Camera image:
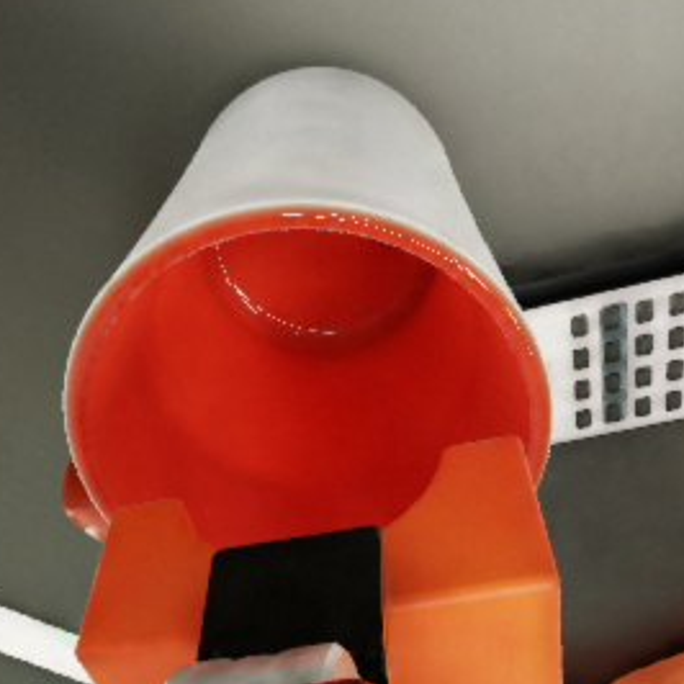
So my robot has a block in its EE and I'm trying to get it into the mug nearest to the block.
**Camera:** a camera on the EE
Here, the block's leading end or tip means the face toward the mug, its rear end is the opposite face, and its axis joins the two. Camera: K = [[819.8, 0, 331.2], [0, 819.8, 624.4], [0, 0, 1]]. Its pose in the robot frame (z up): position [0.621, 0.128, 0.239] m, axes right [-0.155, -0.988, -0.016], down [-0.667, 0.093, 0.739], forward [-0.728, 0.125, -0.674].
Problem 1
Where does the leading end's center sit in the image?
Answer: (329, 543)

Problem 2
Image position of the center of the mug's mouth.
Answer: (308, 457)

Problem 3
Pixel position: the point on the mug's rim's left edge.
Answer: (84, 447)

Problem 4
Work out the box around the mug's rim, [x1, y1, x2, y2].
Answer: [81, 230, 533, 609]

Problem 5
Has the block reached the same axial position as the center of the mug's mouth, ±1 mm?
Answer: No

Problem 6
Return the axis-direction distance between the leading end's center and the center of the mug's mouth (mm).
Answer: 30.7

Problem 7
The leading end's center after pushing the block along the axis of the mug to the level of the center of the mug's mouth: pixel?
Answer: (332, 431)

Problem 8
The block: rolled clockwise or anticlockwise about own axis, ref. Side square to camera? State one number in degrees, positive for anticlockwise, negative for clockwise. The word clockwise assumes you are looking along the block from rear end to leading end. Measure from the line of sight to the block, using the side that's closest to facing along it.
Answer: 13

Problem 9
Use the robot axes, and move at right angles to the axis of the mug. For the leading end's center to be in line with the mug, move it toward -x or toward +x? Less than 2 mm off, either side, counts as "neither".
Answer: -x

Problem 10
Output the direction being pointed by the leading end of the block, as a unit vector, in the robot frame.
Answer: [0.00, 0.02, -1.00]

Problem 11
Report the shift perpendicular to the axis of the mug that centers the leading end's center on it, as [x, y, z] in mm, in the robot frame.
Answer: [-5.2, 5.4, 0.0]

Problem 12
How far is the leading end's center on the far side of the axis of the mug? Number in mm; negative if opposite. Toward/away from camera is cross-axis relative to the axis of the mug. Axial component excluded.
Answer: -6.1

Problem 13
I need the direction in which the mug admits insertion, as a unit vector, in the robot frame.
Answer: [0.00, 0.00, -1.00]

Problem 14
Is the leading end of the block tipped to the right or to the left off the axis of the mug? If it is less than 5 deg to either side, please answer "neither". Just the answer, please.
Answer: neither

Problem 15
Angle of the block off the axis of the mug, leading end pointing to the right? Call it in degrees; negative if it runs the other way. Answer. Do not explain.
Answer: -1
